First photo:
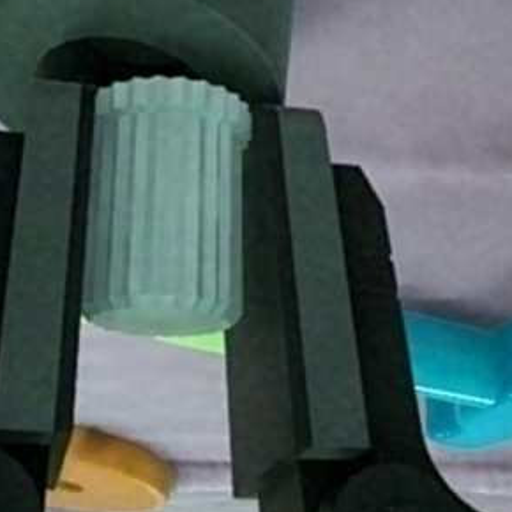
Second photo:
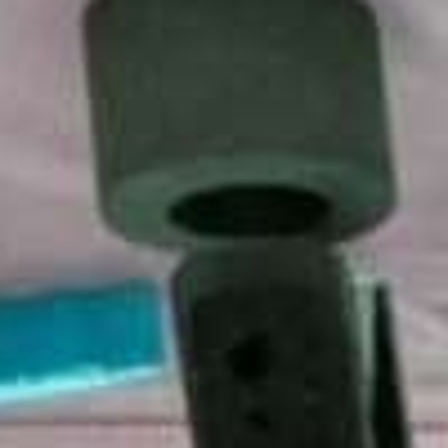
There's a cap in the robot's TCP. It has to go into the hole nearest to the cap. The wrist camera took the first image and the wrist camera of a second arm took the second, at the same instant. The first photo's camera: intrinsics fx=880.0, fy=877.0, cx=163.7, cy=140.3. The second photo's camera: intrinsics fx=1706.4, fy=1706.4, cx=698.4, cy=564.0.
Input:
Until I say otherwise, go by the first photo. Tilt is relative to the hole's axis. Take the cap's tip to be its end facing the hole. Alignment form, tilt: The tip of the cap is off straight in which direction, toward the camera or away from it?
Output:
The tip is off straight by 10° toward the camera.

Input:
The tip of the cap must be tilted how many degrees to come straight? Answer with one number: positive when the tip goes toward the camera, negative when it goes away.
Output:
-10°

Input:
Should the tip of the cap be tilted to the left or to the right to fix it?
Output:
The tip should be tilted to the right.

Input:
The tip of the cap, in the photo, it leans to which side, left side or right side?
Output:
left

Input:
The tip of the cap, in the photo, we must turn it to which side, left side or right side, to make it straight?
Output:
right

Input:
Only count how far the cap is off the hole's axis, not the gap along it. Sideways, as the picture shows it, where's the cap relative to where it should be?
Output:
Too far right

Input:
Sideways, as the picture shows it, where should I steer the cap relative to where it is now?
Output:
Further left

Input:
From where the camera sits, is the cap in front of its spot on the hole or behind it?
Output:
in front
